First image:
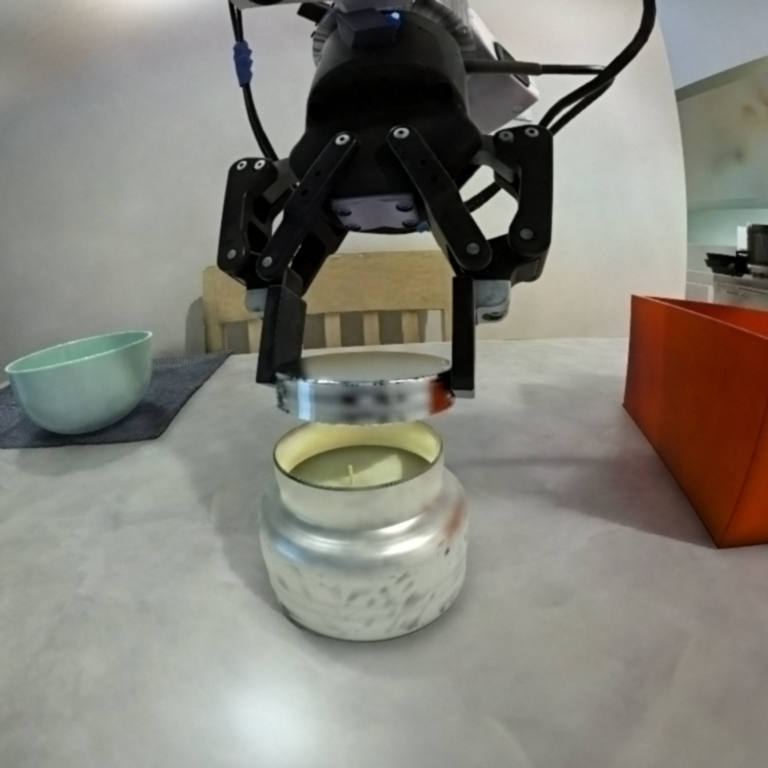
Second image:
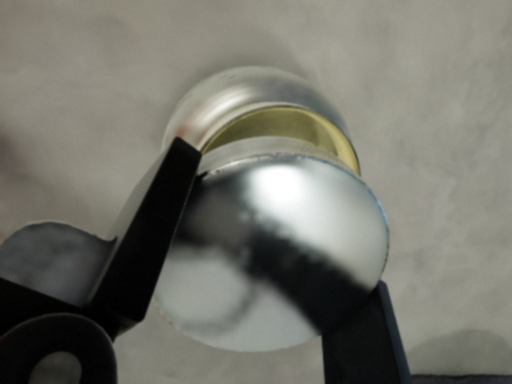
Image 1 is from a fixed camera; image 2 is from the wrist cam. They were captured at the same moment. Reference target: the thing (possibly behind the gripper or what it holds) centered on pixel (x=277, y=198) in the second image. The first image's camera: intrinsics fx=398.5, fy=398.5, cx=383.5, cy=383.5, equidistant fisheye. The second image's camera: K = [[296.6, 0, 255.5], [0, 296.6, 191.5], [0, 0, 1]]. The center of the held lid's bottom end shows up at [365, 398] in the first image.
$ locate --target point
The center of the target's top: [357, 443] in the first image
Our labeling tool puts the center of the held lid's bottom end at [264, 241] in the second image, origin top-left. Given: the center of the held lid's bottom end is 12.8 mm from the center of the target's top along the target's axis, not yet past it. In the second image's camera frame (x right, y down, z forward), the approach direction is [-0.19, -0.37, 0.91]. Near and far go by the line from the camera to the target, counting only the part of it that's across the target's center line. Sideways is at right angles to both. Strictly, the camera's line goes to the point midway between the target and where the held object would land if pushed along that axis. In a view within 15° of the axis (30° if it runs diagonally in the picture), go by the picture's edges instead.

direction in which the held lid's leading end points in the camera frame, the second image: [-0.14, -0.44, 0.89]

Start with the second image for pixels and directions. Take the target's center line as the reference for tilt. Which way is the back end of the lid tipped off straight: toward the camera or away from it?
The back end is tipped away from the camera.

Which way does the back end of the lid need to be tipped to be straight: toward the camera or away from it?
The back end needs to be tipped toward the camera.
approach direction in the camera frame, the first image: [0.04, 0.95, 0.30]

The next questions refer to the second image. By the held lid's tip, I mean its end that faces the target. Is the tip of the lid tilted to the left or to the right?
The tip is tilted to the right.

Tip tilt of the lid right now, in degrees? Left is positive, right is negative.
-5°
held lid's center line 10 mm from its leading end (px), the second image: [270, 264]

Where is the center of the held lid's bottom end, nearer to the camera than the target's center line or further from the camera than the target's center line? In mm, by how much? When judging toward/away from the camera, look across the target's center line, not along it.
further, 4.0 mm
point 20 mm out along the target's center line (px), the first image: [354, 388]
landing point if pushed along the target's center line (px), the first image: [367, 431]
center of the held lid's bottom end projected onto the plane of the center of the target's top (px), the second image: [256, 221]
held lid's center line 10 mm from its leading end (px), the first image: [365, 371]
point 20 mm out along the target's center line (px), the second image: [297, 227]
